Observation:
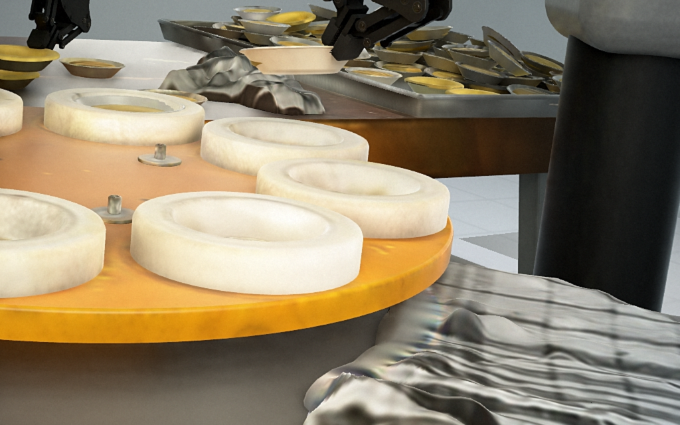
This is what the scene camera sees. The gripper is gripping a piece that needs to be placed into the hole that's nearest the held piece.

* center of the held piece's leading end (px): [300, 73]
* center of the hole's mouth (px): [286, 133]
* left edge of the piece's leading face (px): [260, 73]
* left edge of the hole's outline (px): [229, 127]
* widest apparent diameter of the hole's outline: 112 px
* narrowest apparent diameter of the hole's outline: 19 px
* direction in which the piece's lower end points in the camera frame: [0.02, 1.00, 0.08]
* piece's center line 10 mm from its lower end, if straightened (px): [302, 57]
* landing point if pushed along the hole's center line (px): [294, 132]

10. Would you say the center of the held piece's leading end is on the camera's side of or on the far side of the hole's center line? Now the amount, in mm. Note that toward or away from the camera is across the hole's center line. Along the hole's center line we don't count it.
Hard to tell from this view: somewhere between 2.0 mm to the far side and 18.0 mm to the far side. I'd look again from closer, or from another side.

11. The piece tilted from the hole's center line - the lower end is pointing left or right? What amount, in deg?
7.0° right

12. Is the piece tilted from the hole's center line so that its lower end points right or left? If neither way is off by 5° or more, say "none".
right

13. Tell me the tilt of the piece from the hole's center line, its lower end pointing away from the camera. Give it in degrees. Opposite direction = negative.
-8.9

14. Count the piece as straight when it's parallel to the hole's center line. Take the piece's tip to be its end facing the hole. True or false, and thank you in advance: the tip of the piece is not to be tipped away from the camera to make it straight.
False
